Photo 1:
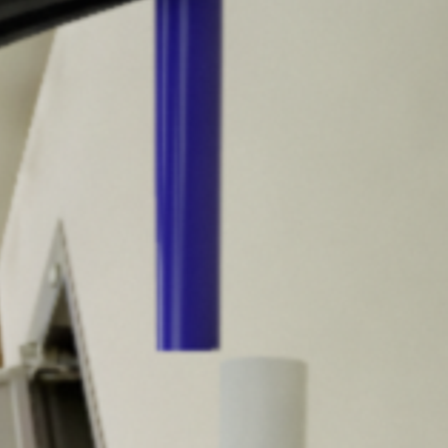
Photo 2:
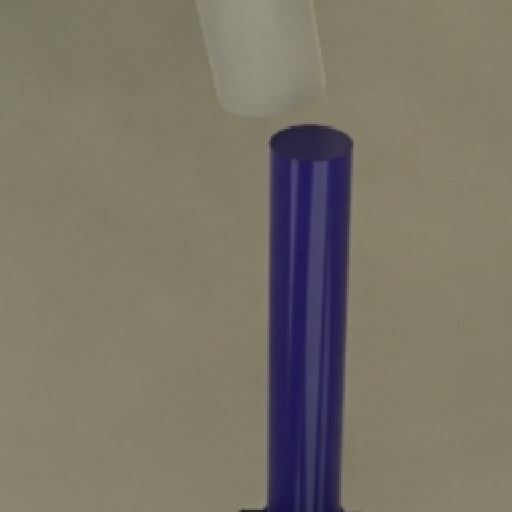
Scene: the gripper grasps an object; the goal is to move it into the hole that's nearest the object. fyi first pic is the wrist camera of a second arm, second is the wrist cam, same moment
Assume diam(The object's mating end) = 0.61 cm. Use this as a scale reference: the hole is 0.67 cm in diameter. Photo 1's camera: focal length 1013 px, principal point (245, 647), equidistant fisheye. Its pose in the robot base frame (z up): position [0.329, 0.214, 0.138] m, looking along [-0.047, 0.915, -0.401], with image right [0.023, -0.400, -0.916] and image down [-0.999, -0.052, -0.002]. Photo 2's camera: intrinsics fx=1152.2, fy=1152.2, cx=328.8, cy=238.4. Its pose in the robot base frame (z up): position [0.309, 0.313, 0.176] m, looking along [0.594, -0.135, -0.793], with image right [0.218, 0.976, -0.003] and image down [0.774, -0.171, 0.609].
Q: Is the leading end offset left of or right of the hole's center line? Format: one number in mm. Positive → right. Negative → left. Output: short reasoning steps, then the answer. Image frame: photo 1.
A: Leading end at (188, 350), hole at (264, 363)
Gap along the axis ≈ 1.2 mm
Pushed straight in, it lands at (188, 363)
Its miss has a component of 75.7 px left
Scale that way ≈ 10.75 px/mm
Offset = 75.7 / 10.75 = 7.0 mm
Answer: -7.0
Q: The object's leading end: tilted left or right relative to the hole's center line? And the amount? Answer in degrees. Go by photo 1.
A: 1° right
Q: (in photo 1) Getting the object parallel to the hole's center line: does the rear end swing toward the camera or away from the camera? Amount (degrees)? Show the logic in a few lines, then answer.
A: Leading end at (188, 350)
30 mm back along its center line: (188, 40)
If it were straight, that would be at (197, 61)
The difference has a component of 26.0 px toward the camera
At about 4.43 px/mm, that's 26.0 / 4.43 = 5.9 mm
Its rear end leans asin(5.9 / 30) = 11° that way, so its leading end points away from the camera
Answer: 11° away
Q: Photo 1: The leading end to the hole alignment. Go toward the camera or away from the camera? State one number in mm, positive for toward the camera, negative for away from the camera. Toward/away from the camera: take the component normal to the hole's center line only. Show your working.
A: Photo 1: leading end at (188, 350), hole at (264, 363)
Photo 2: leading end at (311, 142), hole at (272, 89)
Let g be the gap along the axis, d the offset away from photo 1's camera, and s the offset to the right in photo 1
s ≈ -7.0 mm
In photo 1 it looks 1.2 mm out along the axis: 0.99 g - 0.15 d - 0.01 s = 1.2
In photo 2 it looks 2.0 mm across the axis (right is positive): 0.97 d - 0.24 s = 2.0
Solving: g = 1.2 mm, d = 0.3 mm
Answer: 0.3
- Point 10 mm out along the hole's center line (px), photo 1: (266, 261)
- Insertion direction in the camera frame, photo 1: [-0.02, 0.99, 0.12]
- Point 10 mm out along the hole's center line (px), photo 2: (294, 199)
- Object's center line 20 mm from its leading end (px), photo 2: (306, 369)
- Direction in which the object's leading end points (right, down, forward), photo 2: [0.03, -0.86, -0.50]
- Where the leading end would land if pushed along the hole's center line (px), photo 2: (308, 127)
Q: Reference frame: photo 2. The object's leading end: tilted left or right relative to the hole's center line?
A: Right
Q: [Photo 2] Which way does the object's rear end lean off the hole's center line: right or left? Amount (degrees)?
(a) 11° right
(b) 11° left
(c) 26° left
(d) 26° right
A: b
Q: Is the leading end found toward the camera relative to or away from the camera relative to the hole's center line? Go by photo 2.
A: Toward
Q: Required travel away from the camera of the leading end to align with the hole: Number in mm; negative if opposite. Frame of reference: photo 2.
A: 6.7
